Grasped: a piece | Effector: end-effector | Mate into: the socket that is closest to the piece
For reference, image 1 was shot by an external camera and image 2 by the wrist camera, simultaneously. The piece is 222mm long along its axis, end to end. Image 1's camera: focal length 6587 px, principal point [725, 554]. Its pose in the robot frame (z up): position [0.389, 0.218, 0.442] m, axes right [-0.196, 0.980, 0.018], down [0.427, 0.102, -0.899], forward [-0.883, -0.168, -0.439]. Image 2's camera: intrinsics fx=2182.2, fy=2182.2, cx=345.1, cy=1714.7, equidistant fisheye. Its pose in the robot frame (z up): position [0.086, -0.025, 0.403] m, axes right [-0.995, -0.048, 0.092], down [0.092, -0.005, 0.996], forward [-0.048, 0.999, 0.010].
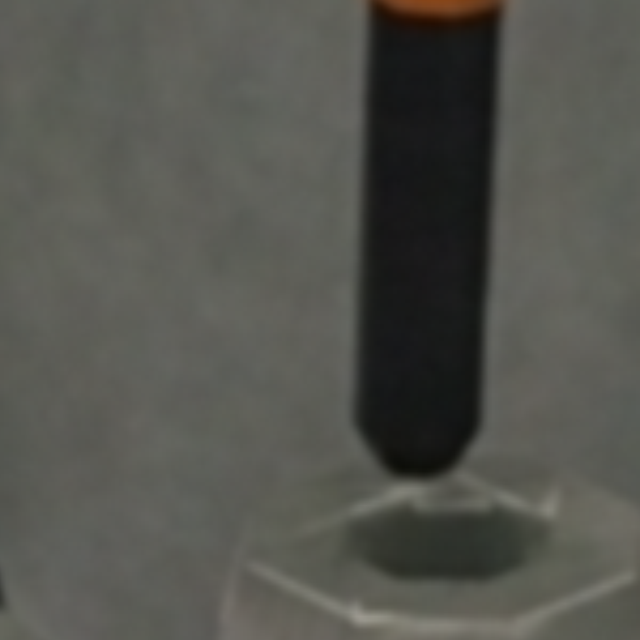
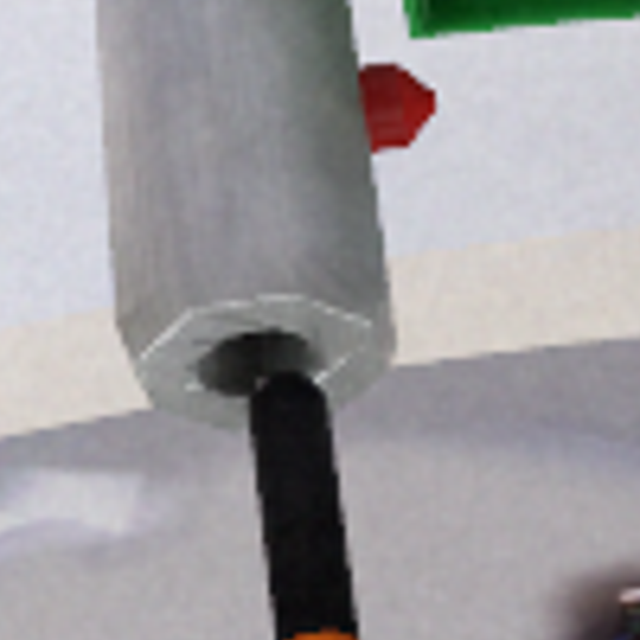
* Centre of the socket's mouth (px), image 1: [446, 534]
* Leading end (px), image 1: [417, 467]
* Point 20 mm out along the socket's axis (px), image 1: [446, 194]
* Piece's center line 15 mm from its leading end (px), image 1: [427, 212]
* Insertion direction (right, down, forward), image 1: [-0.02, 0.90, 0.44]
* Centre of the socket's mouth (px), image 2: [262, 367]
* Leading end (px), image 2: [284, 380]
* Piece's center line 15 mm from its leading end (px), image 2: [302, 522]
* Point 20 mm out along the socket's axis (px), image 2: [280, 551]
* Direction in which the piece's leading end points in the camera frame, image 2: [-0.11, -0.99, -0.05]
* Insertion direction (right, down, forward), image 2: [-0.09, -1.00, -0.01]
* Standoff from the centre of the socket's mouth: 3.0 mm
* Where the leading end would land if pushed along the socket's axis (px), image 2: [281, 354]
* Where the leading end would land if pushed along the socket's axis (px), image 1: [417, 517]
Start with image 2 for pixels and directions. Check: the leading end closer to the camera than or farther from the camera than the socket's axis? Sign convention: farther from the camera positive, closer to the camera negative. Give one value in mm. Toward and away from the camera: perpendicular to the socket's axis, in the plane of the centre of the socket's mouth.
-1.9
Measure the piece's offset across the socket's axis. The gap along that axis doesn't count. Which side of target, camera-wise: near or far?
Near.
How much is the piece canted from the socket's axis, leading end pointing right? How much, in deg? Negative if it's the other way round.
-1.1
